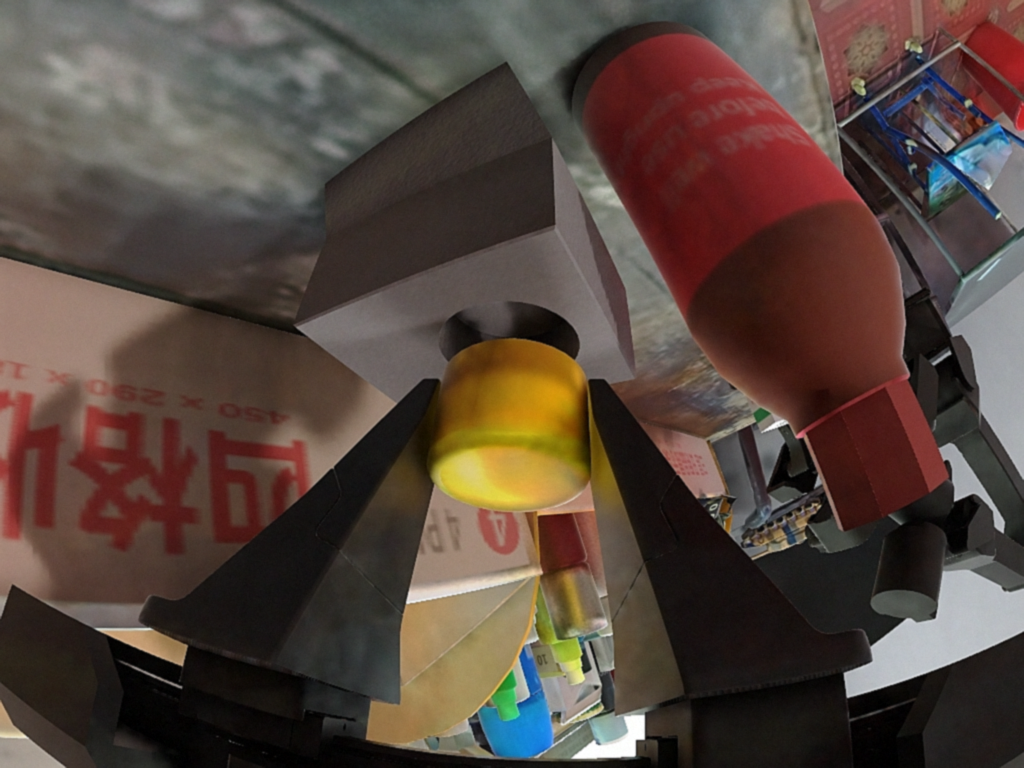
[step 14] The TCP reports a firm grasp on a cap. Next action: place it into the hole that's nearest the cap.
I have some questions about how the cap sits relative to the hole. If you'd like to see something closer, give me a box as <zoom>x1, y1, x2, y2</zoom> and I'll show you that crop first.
<zoom>420, 260, 750, 590</zoom>
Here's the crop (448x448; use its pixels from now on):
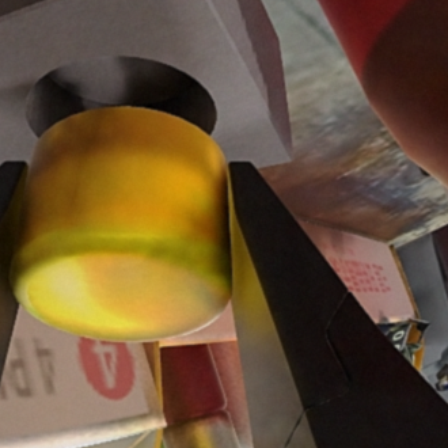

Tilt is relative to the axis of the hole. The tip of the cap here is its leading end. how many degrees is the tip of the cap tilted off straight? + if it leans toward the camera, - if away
-7.5°

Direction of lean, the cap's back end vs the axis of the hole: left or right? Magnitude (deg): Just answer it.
Left, 1.3°

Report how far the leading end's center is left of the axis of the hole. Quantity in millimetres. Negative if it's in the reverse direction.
-2
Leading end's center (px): [128, 166]
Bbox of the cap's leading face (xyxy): [35, 99, 223, 219]
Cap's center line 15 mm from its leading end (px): [123, 239]
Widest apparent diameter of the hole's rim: 192 px
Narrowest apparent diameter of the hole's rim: 111 px
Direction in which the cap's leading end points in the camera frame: [0.06, -0.78, 0.62]
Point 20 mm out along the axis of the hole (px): [115, 216]
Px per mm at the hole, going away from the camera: 3.2
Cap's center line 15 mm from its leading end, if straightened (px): [125, 245]
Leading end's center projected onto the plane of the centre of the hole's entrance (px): [130, 118]
